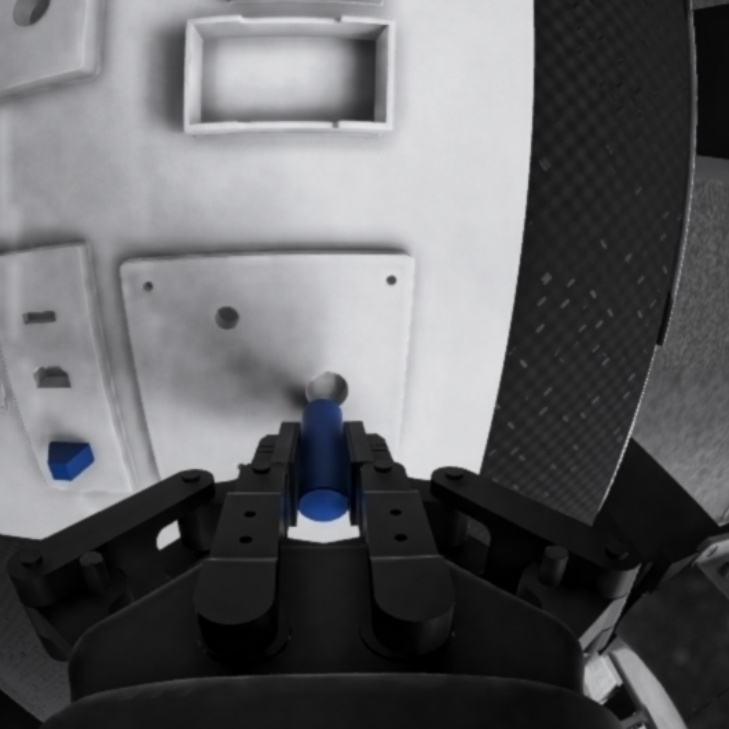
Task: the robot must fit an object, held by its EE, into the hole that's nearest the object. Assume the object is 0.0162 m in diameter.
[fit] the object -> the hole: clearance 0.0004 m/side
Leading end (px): (322, 415)
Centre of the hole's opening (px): (326, 391)
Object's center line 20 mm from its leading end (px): (322, 447)
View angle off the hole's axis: 29°
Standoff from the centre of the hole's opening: 6.3 mm
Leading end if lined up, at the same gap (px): (328, 399)
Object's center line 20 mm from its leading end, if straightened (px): (326, 444)
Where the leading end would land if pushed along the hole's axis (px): (320, 407)
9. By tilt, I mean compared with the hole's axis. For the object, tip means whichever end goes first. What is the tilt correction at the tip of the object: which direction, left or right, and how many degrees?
Left, 5°
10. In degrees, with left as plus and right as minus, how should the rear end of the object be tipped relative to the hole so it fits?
-5°
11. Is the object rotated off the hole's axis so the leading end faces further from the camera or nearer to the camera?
Nearer
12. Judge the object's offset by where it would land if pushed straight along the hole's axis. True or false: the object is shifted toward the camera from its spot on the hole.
False
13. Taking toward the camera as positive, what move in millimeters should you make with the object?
6.7 mm
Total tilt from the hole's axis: 6°
